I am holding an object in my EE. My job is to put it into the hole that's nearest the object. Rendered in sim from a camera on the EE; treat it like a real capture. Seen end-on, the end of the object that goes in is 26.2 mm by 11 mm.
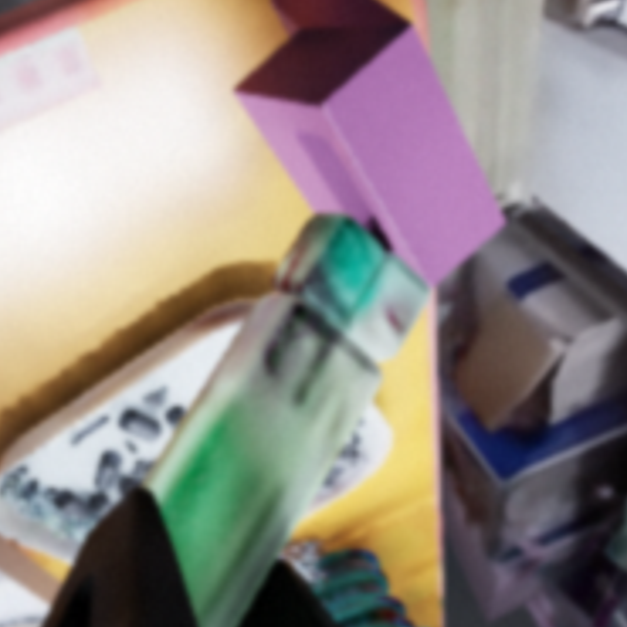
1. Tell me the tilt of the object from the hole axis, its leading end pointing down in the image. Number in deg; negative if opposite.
-16
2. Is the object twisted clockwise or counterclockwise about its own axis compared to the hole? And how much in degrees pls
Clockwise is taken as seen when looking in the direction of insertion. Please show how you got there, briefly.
Across its leading end, its midline runs from [335, 205] to [419, 285]
Matched to the hole, that would run from [338, 205] to [416, 285]
So it's rolled about 4° counterclockwise
So: counterclockwise, 4 degrees
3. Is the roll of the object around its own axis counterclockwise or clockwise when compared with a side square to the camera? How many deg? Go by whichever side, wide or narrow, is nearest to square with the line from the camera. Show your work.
Across its leading end, its midline runs from [335, 205] to [419, 285]
Square to the camera, that would run from [319, 213] to [441, 282]
So it's rolled about 36° clockwise
So: clockwise, 36 degrees
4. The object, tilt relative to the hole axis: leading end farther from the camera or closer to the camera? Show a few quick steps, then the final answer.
If it were straight, the object would be seen about 75° from end-on
It's seen about 70° from end-on
Its back end leans 75 - 70 = 5° closer to the camera, so its leading end points farther from the camera
So: farther
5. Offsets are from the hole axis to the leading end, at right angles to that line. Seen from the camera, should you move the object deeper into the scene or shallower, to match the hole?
Deeper
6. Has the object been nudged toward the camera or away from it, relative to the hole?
Toward it
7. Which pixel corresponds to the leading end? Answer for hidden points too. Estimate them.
[379, 247]
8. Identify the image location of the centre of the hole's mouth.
[346, 194]
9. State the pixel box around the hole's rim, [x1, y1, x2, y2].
[290, 127, 400, 259]
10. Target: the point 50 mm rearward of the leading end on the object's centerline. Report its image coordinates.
[231, 490]
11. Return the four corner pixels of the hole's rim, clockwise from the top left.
[290, 127], [327, 137], [400, 259], [361, 239]
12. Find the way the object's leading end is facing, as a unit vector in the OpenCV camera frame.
[0.53, -0.84, 0.10]
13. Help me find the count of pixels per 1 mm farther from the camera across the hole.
1.5
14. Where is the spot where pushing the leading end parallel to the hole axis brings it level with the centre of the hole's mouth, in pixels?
[403, 227]
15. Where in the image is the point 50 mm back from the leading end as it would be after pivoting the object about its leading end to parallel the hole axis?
[168, 432]
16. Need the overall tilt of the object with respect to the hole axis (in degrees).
18 degrees
